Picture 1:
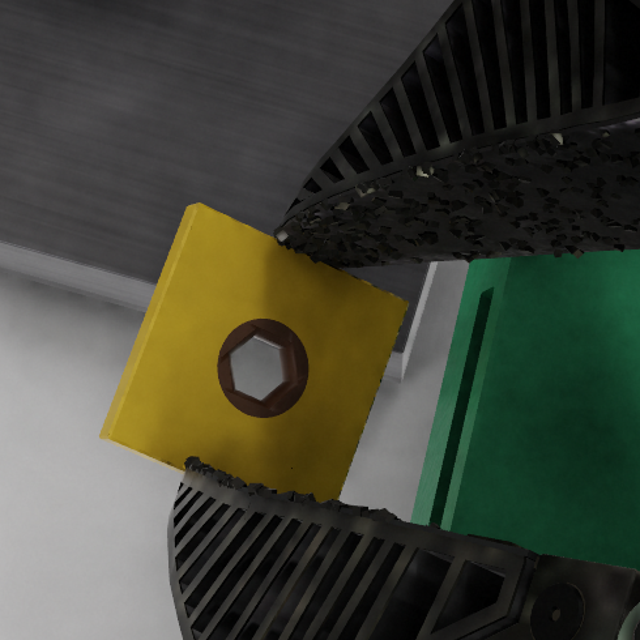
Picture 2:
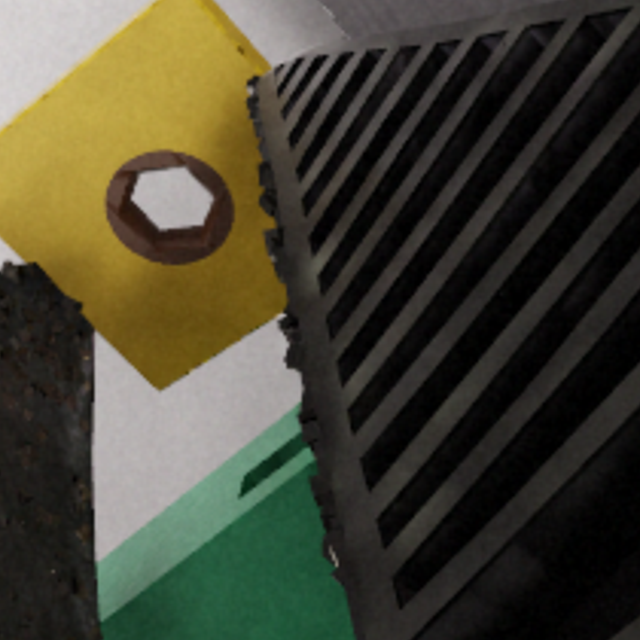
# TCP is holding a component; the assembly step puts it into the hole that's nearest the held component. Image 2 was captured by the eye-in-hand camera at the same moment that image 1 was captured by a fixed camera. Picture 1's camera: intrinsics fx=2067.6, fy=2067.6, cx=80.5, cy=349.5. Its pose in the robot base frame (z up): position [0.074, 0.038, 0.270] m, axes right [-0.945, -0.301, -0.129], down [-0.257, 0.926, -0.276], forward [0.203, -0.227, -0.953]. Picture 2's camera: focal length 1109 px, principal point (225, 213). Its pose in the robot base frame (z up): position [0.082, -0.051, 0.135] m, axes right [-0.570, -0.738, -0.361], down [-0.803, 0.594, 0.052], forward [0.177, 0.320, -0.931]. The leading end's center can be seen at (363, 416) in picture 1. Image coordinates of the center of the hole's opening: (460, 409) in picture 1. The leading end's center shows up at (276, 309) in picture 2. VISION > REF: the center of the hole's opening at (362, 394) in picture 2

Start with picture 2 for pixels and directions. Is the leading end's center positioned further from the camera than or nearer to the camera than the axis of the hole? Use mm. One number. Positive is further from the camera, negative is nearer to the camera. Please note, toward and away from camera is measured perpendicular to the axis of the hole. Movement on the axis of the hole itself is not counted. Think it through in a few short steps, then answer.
Picture 2: leading end at (276, 309), hole at (362, 394)
Picture 1: leading end at (363, 416), hole at (460, 409)
Let g be the gap along the axis, d the offset away from picture 2's camera, and s the offset to the right in picture 2
s ≈ -0.2 mm
In picture 2 it looks 10.6 mm out along the axis: 0.95 g + 0.33 d = 10.6
In picture 1 it looks 4.1 mm across the axis (down is positive): 0.58 d - 0.82 s = 4.1
Solving: g = 8.8 mm, d = 6.8 mm
=> 6.8
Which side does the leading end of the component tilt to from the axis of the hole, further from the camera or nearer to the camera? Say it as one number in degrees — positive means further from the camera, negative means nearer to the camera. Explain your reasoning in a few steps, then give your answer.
If it were straight, the component would be seen about 77° from end-on
It's seen about 67° from end-on
Its back end leans 77 - 67 = 10° nearer to the camera, so its leading end points further from the camera
=> 10
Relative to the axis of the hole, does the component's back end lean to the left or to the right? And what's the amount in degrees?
right, 1°
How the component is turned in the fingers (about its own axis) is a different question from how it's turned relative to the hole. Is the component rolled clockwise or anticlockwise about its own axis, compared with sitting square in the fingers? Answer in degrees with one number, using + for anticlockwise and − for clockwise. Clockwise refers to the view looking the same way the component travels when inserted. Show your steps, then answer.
Across its leading end, its midline runs from (162, 383) to (403, 226)
Square in the fingers, that would run from (161, 385) to (403, 224)
So it's rolled about 1° clockwise
=> -1
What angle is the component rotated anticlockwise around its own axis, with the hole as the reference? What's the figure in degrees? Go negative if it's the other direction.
-6
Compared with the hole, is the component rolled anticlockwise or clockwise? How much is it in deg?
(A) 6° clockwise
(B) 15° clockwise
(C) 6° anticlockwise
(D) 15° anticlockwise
A
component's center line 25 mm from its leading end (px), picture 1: (171, 330)
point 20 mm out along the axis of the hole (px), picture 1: (292, 356)
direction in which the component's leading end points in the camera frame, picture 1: [0.88, 0.39, 0.28]
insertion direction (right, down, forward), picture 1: [0.95, 0.29, 0.14]
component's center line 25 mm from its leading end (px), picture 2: (83, 106)
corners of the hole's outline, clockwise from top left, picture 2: (243, 475), (493, 281), (498, 300), (237, 500)
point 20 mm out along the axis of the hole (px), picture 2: (197, 225)
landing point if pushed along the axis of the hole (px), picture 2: (343, 377)
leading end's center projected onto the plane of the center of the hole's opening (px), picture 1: (435, 438)
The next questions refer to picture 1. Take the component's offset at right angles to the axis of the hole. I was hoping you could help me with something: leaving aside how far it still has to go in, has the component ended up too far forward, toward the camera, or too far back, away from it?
back
